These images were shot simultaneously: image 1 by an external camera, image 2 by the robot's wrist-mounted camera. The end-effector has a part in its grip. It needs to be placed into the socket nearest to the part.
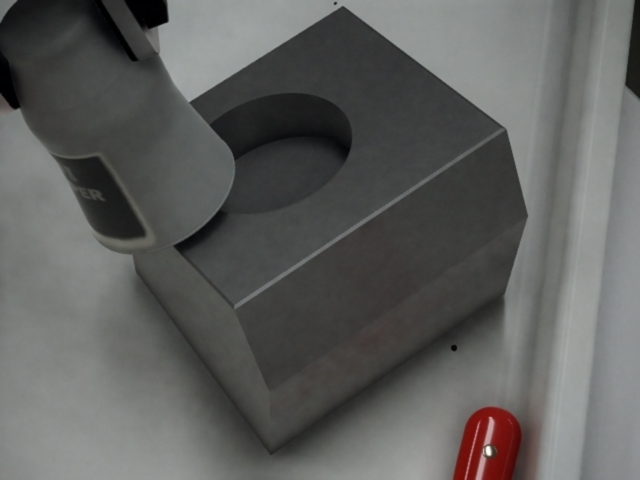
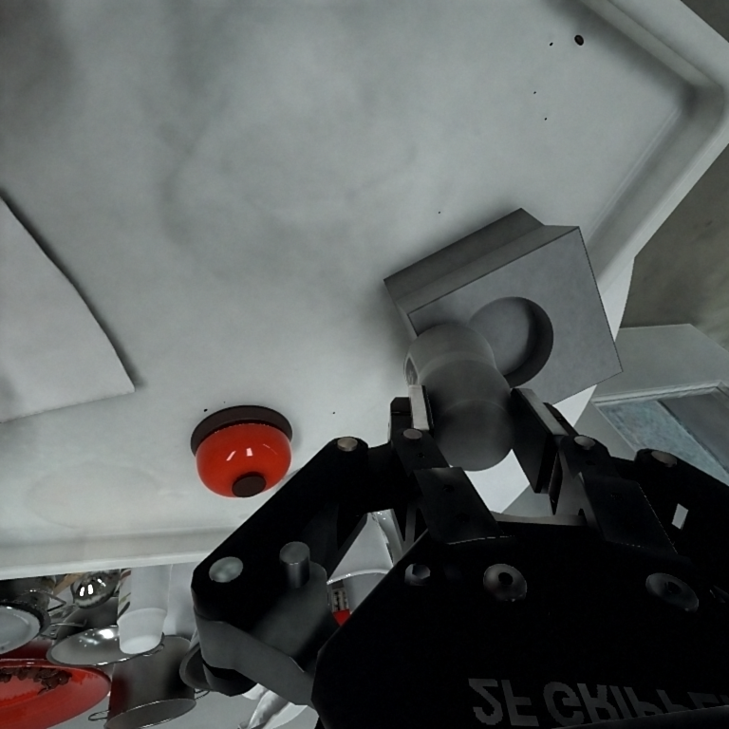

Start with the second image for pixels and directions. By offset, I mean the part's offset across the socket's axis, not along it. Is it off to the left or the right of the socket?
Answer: left

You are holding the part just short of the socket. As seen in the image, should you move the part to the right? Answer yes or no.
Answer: Yes

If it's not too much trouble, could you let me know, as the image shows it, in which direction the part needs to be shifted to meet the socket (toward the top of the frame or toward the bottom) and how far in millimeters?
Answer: Toward the top of the frame, 9.7 mm

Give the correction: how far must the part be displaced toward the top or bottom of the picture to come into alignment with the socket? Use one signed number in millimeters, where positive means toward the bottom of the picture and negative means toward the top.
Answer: -9.7 mm

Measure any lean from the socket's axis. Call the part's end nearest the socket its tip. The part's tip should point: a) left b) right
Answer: a

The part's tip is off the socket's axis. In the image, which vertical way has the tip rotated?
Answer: Up
